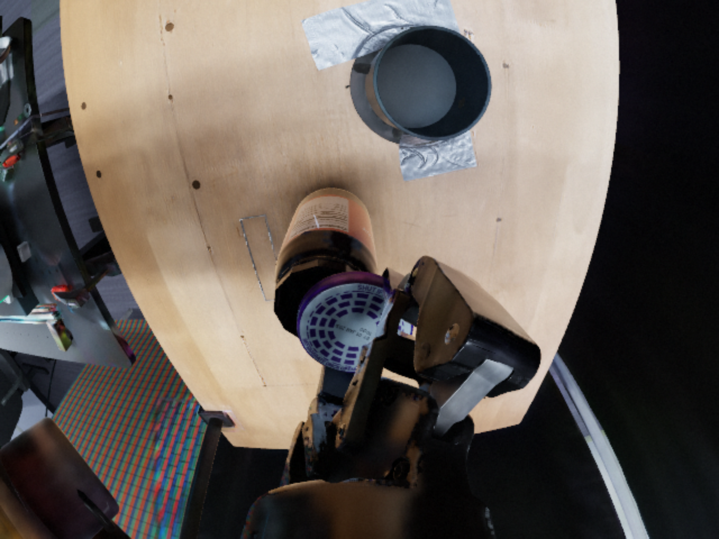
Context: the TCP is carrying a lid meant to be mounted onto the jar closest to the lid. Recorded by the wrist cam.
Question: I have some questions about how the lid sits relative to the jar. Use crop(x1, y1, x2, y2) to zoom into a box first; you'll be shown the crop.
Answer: crop(230, 190, 500, 460)
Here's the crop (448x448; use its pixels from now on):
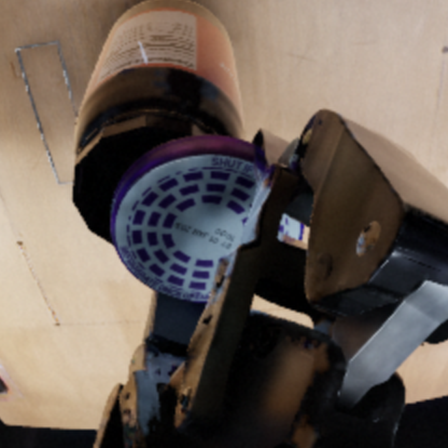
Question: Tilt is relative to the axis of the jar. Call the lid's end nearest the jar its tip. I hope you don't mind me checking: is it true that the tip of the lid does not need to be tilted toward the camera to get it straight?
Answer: No
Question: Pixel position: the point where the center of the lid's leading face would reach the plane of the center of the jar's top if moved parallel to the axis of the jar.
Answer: (206, 207)
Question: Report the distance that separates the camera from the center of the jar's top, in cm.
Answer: 18.5 cm
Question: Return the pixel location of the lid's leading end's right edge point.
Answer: (301, 221)
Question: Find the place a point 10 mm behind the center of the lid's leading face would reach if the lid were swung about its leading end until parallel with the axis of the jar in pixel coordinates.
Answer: (207, 238)
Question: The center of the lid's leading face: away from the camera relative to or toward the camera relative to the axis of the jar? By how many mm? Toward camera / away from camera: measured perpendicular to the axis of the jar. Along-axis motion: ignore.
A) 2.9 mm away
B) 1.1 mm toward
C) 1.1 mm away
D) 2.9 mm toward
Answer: A
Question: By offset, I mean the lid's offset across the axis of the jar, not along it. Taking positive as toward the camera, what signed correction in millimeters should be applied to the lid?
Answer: +2.9 mm
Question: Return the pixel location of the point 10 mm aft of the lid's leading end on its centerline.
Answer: (208, 236)
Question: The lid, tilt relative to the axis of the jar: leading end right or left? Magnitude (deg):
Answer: 0 degrees
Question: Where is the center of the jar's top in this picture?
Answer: (154, 198)
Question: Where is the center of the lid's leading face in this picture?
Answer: (207, 219)
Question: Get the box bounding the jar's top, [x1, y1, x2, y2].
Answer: [72, 126, 239, 257]
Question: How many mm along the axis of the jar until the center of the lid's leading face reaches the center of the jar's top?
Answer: 6.6 mm
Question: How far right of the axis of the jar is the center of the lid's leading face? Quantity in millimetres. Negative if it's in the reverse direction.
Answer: 19.0
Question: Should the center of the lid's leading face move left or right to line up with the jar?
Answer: Left
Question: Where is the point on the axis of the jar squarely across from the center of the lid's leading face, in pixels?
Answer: (152, 211)
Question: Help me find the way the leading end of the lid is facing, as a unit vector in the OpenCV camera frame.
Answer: [-0.04, -0.44, 0.90]
